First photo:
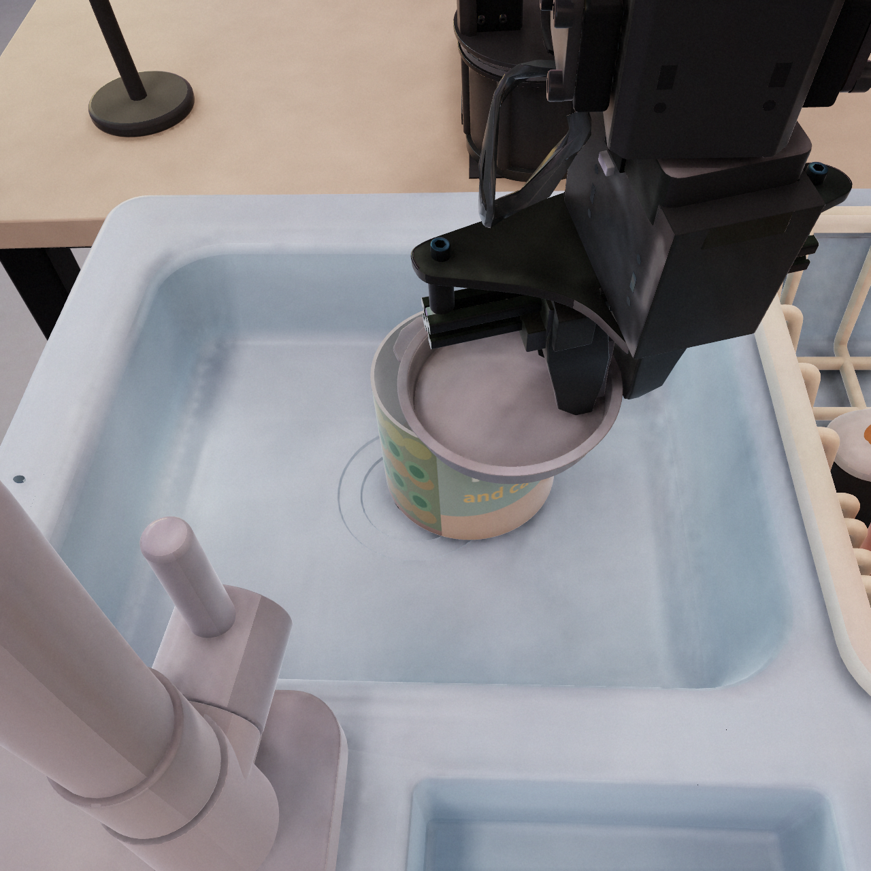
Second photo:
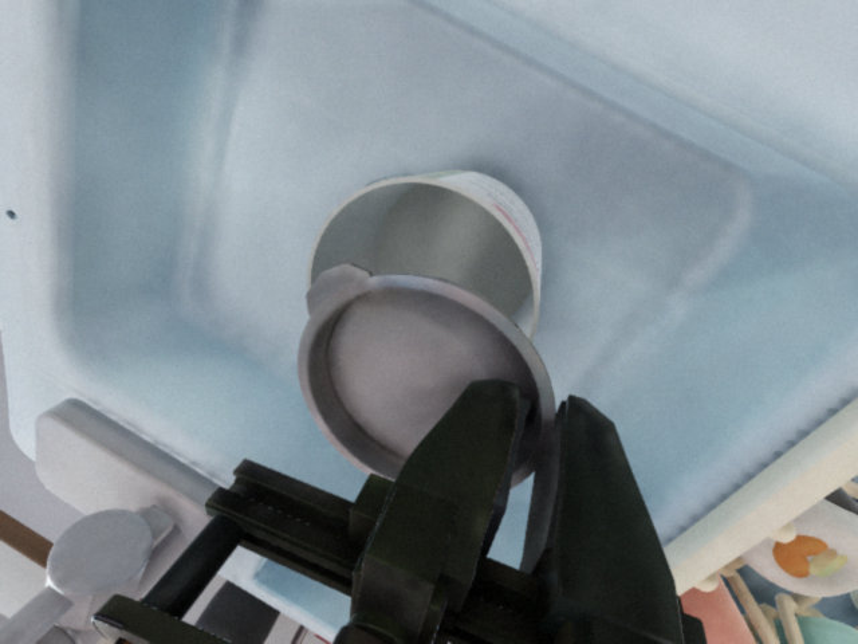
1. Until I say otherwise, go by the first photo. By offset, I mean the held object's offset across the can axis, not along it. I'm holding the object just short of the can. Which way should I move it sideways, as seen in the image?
Left.

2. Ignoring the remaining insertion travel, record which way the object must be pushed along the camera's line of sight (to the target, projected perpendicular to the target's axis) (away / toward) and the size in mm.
Away, 15.9 mm

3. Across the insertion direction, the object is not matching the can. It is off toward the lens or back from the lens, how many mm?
Toward the lens, 15.9 mm.

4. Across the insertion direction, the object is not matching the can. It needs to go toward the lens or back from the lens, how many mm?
Back from the lens, 15.9 mm.

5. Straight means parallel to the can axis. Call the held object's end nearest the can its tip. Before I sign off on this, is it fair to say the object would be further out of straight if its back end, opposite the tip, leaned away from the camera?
No

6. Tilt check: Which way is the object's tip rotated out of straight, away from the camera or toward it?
The tip is rotated 3.8° away from the camera.
